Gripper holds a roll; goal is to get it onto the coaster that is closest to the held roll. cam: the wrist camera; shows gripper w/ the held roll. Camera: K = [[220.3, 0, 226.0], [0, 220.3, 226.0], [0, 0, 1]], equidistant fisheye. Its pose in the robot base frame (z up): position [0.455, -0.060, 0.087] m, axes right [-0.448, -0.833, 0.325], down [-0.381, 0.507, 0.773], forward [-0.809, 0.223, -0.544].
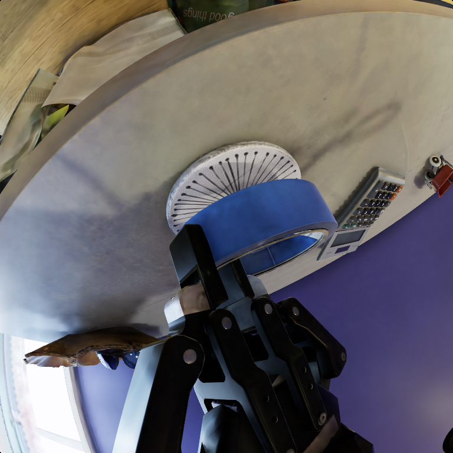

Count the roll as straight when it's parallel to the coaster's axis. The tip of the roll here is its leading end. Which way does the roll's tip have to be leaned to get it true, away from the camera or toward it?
Away
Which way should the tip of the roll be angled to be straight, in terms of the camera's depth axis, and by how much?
Away from the camera, 10°
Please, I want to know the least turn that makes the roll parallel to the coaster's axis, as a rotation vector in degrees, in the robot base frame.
[5, 10, 0]
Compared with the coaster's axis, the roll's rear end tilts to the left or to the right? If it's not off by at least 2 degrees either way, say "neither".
left
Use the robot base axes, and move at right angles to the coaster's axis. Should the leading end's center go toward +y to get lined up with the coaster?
yes
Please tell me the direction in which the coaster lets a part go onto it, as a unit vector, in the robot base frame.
[0.00, 0.00, -1.00]
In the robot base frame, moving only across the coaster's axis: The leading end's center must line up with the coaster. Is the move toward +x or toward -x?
-x
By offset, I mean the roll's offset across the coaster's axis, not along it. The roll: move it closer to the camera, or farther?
Farther
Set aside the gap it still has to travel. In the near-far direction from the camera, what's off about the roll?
It's too near the camera.
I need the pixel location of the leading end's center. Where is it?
[251, 225]
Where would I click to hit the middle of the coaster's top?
[239, 207]
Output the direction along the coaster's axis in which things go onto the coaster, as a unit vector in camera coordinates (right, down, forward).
[-0.32, -0.77, 0.54]
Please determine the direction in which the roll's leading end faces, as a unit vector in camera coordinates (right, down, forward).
[-0.32, -0.87, 0.38]
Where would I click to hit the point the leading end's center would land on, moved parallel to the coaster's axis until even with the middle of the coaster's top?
[237, 197]
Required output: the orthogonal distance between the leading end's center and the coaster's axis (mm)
11.5 mm
